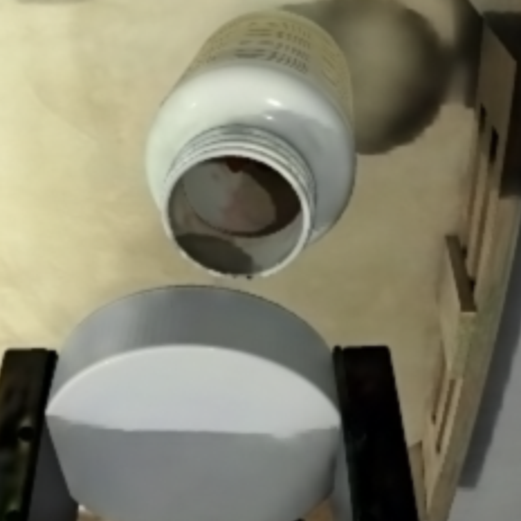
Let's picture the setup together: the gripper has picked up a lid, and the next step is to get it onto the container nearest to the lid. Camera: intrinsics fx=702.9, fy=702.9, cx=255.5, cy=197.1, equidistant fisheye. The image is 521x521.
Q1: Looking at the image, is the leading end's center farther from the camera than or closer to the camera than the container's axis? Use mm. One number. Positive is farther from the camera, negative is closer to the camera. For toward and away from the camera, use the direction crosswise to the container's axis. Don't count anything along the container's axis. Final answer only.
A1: -12.3
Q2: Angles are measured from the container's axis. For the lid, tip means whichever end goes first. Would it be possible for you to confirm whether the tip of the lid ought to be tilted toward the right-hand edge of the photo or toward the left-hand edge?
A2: It ought to be tilted toward the right-hand edge.
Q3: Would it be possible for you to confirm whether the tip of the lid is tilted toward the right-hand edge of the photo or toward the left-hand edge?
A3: It is tilted toward the left-hand edge.
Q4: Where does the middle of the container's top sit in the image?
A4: (234, 217)
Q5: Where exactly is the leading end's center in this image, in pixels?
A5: (197, 399)
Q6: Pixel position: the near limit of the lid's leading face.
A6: (227, 286)
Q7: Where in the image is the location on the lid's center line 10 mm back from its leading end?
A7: (194, 454)
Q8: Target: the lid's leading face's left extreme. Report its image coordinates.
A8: (54, 373)
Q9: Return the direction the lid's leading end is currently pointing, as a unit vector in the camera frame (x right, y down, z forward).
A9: [-0.03, -0.49, 0.87]
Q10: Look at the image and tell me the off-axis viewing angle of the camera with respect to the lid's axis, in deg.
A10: 46°
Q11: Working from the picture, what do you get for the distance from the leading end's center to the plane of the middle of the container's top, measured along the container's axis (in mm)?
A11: 70.2 mm
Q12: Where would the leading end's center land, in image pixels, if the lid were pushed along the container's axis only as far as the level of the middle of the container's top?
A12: (254, 173)
